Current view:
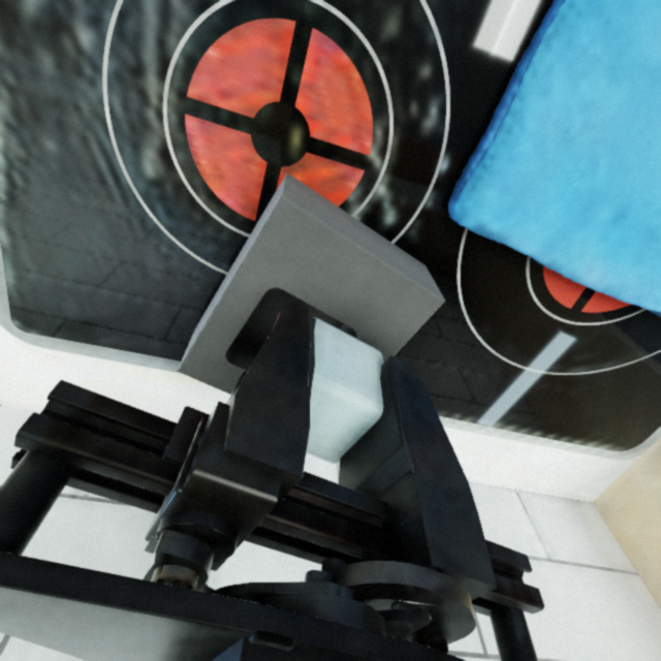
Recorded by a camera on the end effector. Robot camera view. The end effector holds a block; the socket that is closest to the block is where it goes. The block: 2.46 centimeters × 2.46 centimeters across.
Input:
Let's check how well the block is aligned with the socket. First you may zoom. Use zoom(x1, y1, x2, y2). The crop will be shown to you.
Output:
zoom(130, 170, 460, 500)
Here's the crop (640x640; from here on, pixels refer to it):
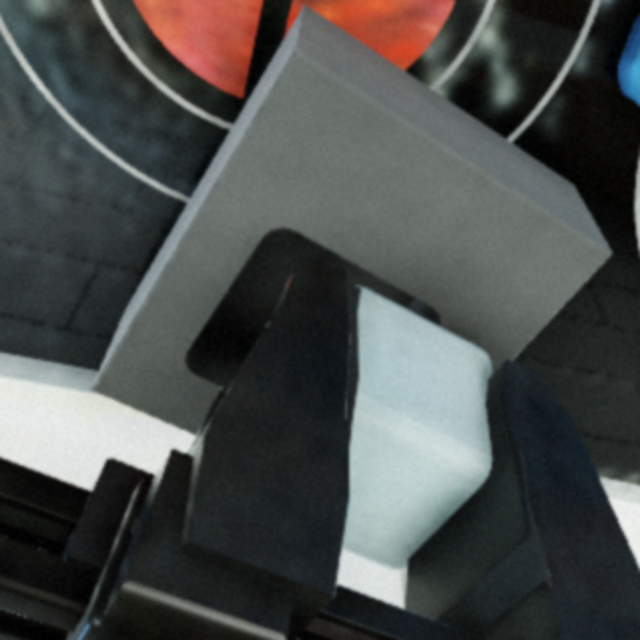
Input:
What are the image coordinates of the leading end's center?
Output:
(381, 367)
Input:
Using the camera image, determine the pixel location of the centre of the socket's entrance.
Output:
(312, 342)
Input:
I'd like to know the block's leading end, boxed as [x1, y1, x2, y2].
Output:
[271, 274, 495, 447]
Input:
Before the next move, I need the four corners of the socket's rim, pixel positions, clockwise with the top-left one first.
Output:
(274, 219), (449, 317), (342, 442), (177, 366)
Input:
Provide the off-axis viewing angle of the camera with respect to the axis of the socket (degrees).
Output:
36
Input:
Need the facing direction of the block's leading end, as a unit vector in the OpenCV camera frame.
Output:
[0.04, -0.59, 0.80]
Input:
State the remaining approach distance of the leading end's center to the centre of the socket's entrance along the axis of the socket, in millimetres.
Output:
4.5 mm
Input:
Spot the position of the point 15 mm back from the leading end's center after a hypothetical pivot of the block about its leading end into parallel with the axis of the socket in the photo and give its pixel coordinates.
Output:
(384, 437)
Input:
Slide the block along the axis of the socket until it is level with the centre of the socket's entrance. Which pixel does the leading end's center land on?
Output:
(380, 349)
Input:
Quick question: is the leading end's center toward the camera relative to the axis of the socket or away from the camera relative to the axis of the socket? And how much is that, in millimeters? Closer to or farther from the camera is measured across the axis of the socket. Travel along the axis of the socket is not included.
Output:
1.4 mm away
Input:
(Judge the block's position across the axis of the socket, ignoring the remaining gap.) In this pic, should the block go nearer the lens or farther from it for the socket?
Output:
Nearer
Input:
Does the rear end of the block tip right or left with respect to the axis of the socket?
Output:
left
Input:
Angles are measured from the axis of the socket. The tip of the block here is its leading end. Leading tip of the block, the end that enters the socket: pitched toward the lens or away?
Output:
Toward the lens
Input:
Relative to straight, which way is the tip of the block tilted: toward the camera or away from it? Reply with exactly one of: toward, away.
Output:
toward
